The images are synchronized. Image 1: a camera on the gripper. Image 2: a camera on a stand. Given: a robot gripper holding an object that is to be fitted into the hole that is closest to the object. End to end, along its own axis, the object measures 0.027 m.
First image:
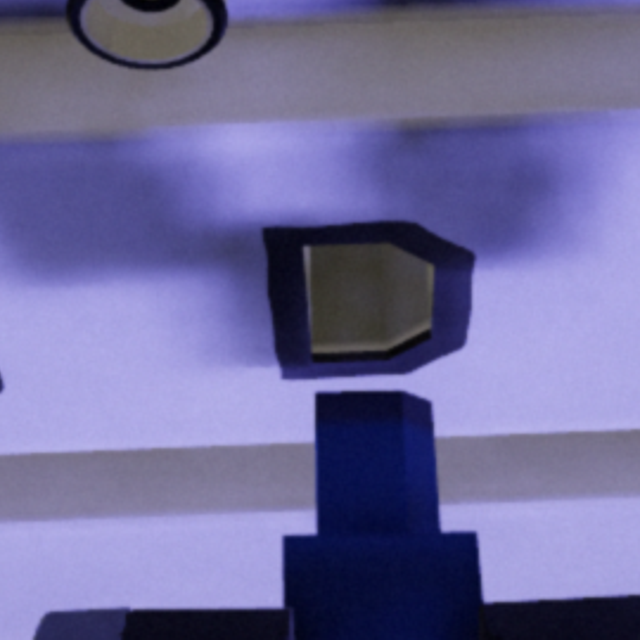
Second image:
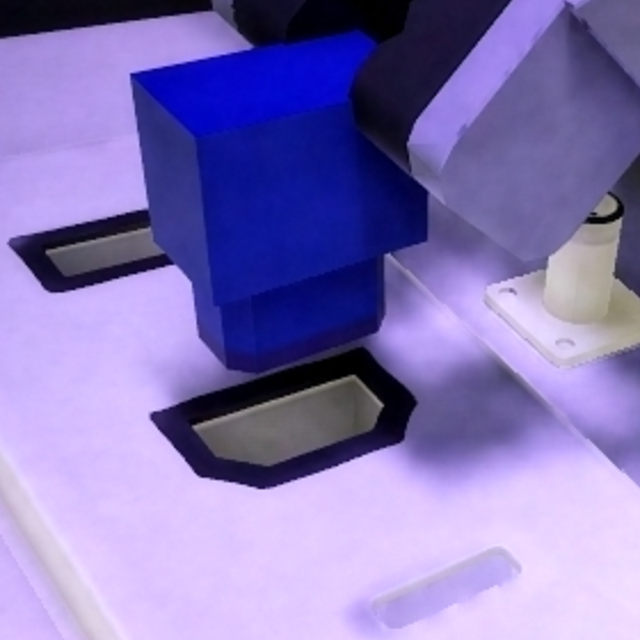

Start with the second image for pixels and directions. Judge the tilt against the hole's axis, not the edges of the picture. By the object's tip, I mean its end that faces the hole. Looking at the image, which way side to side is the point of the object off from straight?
Right
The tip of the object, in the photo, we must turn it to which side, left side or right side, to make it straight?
left
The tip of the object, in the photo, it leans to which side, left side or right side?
right
